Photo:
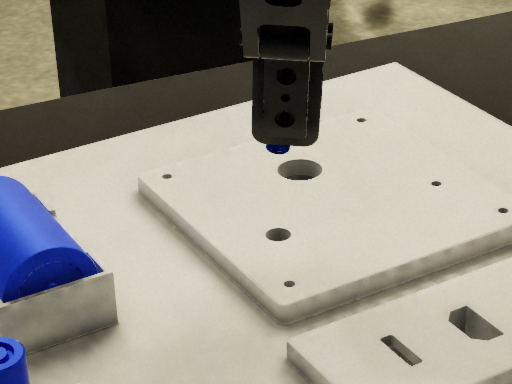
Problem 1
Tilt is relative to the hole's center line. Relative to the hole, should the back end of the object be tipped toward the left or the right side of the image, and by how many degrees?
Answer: Toward the left side, 10 degrees
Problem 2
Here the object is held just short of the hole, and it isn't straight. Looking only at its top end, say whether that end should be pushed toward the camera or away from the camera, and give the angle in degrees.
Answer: Away from the camera, 7°
